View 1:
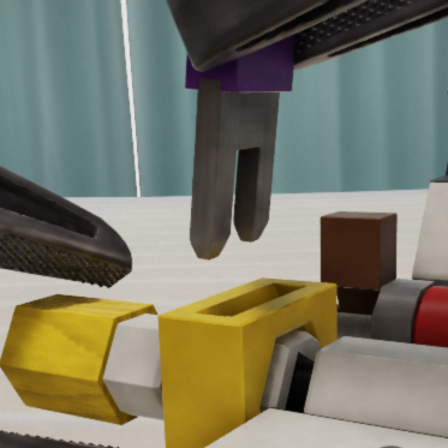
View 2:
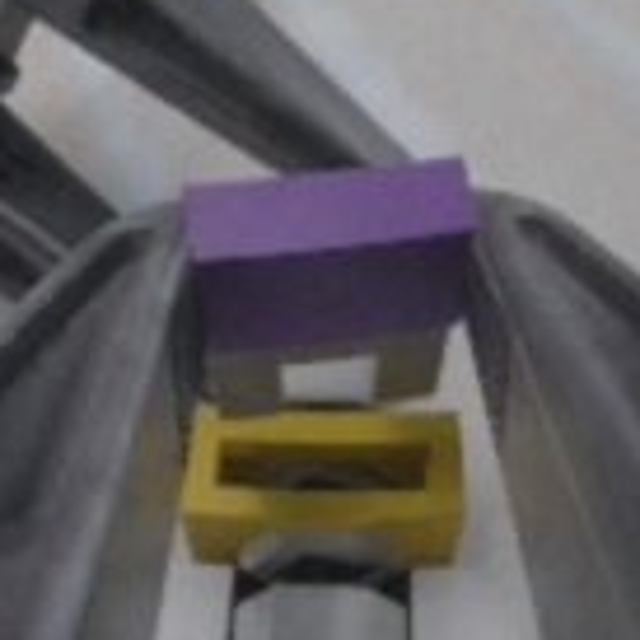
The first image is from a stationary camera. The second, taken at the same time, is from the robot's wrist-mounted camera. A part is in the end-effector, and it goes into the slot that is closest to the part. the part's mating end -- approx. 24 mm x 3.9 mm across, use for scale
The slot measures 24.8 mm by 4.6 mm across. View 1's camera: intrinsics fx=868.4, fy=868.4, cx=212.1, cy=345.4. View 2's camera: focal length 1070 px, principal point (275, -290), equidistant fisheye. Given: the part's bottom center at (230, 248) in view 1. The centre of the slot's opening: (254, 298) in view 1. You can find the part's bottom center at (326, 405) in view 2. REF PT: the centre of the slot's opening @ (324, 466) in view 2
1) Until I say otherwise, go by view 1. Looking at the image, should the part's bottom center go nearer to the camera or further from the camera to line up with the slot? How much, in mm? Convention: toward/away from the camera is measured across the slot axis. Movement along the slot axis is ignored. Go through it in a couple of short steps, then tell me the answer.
View 1: bottom at (230, 248), slot at (254, 298)
View 2: bottom at (326, 405), slot at (324, 466)
Let g be the gap along the axis, d the offset away from view 1's camera, and s the offset to the right in view 1
s ≈ -3.6 mm
In view 1 it looks 8.2 mm out along the axis: 0.98 g + 0.21 d = 8.2
In view 2 it looks 0.3 mm across the axis (right is positive): 0.87 d + 0.49 s = 0.3
Solving: g = 7.9 mm, d = 2.4 mm
=> Nearer, 2.4 mm
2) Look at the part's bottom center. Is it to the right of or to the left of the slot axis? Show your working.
Bottom at (230, 248), slot at (254, 298)
Gap along the axis ≈ 7.9 mm
Pushed straight in, it lands at (232, 296)
Its miss has a component of 22.1 px to the left
Scale that way ≈ 6.14 px/mm
Offset = 22.1 / 6.14 = 3.6 mm
=> Left
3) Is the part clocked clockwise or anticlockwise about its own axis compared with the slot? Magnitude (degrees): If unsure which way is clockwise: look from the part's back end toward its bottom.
Anticlockwise, 9°
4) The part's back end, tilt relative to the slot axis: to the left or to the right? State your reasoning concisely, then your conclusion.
Bottom at (230, 248)
20 mm back along its center line: (239, 121)
If it were straight, that would be at (225, 120)
The difference has a component of 13.7 px to the right
At about 6.44 px/mm, that's 13.7 / 6.44 = 2.1 mm
Its back end leans asin(2.1 / 20) = 6° that way, so its bottom points to the left
=> Right
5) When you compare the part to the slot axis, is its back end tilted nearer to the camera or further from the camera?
Nearer
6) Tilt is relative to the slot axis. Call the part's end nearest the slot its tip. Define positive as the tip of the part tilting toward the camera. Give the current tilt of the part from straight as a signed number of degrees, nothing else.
-3
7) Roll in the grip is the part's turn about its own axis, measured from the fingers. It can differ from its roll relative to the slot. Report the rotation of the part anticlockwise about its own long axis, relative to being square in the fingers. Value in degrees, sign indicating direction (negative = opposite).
6
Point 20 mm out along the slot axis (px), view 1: (250, 172)
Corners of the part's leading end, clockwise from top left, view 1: (193, 259), (248, 236), (263, 238), (209, 262)
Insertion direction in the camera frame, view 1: [0.04, 0.96, 0.26]
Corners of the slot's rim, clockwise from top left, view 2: (219, 440), (431, 442), (433, 488), (214, 485)
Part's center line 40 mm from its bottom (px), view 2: (330, 224)
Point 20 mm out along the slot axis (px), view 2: (323, 384)
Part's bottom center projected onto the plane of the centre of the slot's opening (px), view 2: (326, 435)
